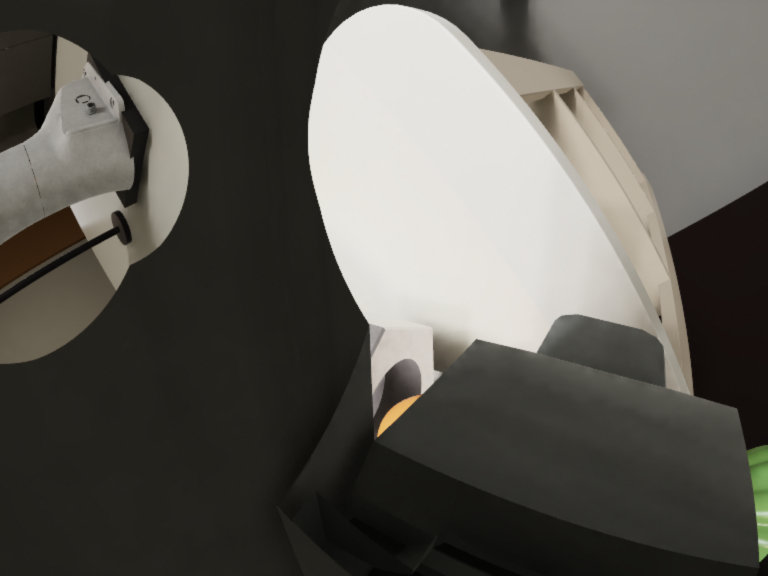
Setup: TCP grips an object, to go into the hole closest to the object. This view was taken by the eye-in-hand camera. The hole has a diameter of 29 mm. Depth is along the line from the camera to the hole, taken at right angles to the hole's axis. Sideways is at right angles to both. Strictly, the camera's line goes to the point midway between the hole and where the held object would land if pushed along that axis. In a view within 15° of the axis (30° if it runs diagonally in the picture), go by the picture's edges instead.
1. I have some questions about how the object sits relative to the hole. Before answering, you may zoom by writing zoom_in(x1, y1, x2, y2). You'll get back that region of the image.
zoom_in(210, 270, 460, 520)
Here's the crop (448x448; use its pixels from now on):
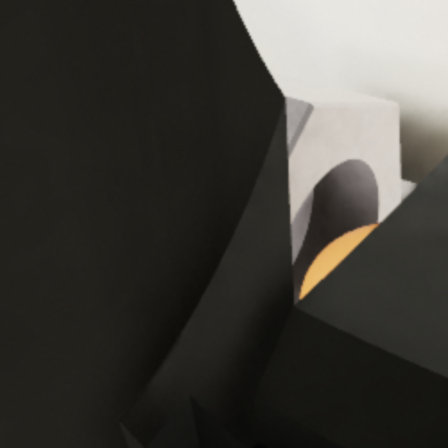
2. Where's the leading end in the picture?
(312, 279)
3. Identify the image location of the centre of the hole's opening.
(330, 257)
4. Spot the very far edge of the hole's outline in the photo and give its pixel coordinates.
(364, 271)
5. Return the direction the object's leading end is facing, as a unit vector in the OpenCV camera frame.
[-0.85, -0.17, 0.51]
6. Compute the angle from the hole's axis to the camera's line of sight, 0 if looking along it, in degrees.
66
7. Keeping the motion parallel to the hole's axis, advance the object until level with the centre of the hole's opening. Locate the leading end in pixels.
(280, 266)
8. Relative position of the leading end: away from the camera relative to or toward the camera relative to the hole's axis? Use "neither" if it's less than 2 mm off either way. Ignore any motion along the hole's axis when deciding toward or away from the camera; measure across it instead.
Toward
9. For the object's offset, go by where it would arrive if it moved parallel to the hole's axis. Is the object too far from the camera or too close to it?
Too close to the camera, by 12.8 mm.
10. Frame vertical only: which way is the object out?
Toward the bottom
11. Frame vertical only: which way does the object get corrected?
Toward the top
